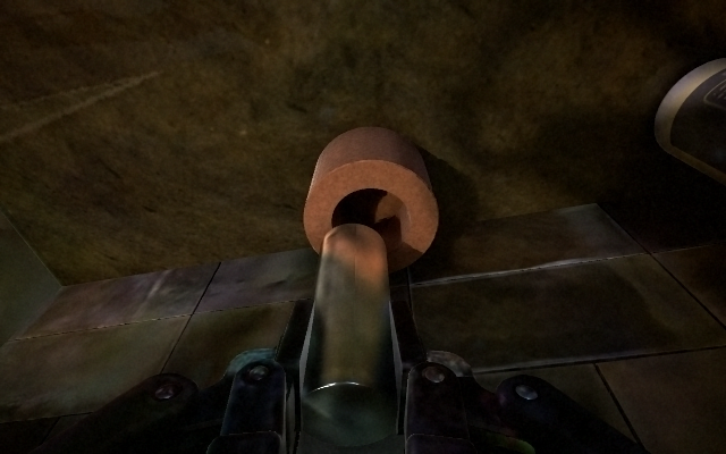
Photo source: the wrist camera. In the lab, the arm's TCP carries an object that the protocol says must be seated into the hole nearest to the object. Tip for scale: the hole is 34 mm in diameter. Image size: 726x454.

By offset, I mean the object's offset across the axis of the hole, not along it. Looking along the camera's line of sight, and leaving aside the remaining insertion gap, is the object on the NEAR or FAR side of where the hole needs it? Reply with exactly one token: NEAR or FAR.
FAR
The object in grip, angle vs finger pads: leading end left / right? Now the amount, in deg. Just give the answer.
right, 0.3 degrees
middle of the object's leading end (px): [353, 250]
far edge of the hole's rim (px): [370, 255]
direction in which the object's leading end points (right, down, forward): [0.00, -0.53, 0.85]
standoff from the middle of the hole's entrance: 2.0 mm
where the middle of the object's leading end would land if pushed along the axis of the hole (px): [353, 247]
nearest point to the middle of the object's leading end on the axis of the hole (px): [371, 226]
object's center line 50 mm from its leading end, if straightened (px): [348, 339]
